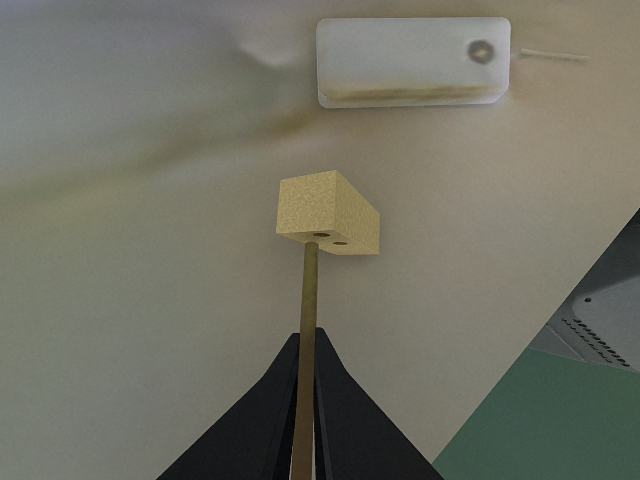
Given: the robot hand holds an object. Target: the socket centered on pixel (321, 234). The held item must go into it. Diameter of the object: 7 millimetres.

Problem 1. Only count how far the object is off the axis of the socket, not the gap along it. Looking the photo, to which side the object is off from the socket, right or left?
Left

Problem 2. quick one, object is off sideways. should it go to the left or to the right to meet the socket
to the right

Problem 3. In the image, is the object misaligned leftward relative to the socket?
Yes

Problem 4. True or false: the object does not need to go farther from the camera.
True

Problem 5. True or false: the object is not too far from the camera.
False

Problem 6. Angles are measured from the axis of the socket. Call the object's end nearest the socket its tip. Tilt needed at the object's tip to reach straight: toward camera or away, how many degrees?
Toward, 19°

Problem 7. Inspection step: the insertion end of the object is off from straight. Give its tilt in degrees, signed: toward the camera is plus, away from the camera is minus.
-19°

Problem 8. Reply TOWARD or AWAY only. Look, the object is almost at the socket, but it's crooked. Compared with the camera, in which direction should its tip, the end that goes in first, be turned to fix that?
TOWARD
